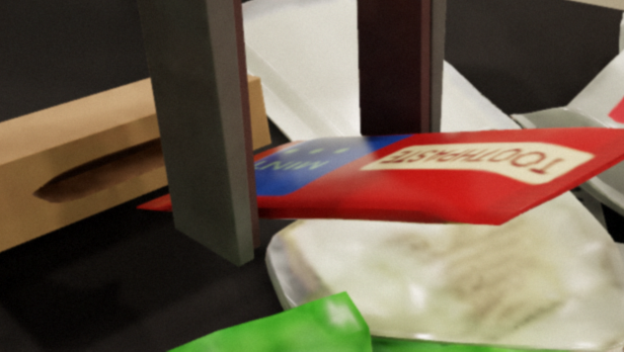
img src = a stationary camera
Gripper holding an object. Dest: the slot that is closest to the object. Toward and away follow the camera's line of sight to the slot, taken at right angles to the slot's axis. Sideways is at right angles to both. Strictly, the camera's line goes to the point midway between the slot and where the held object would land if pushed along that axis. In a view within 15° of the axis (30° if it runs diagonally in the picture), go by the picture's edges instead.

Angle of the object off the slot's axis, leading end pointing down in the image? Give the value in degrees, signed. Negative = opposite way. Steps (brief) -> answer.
Leading end at x=222, y=171
50 mm back along its center line: x=362, y=170
If it were straight, that would be at x=357, y=221
The difference has a component of 49.4 px up in the image
At about 5.01 px/mm, that's 49.4 / 5.01 = 9.9 mm
Its tail end leans asin(9.9 / 50) = 11° that way, so its leading end points down in the image
Final answer: +11
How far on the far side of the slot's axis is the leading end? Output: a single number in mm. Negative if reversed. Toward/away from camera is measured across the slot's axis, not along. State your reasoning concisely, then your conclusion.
Leading end at x=222, y=171, slot at x=130, y=162
Gap along the axis ≈ 30.6 mm
Pushed straight in, it lands at x=161, y=149
Its miss has a component of 22.3 px away from the camera
Scale that way ≈ 3.35 px/mm
Offset = 22.3 / 3.35 = 6.7 mm
Final answer: +6.7
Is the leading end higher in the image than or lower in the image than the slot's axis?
higher
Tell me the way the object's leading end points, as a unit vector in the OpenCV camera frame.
[-0.72, 0.09, 0.68]
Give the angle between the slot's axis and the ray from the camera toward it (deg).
29 degrees
